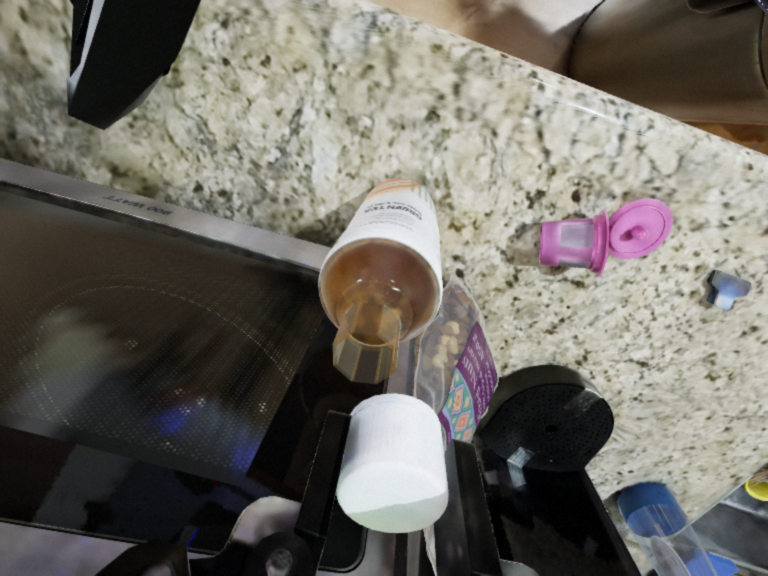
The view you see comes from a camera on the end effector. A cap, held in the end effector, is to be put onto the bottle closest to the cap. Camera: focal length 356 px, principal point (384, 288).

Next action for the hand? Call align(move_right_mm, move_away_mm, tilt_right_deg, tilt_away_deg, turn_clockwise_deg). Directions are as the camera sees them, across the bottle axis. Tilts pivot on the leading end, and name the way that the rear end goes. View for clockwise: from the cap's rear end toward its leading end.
align(-13.7, -8.3, 0, -1, 0)
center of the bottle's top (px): (364, 358)
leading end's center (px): (393, 428)
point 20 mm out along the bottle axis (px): (355, 396)
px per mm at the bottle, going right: 2.7
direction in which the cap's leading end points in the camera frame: [0.09, -0.46, 0.89]
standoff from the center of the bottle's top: 0.0226 m
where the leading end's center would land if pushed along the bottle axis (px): (397, 381)
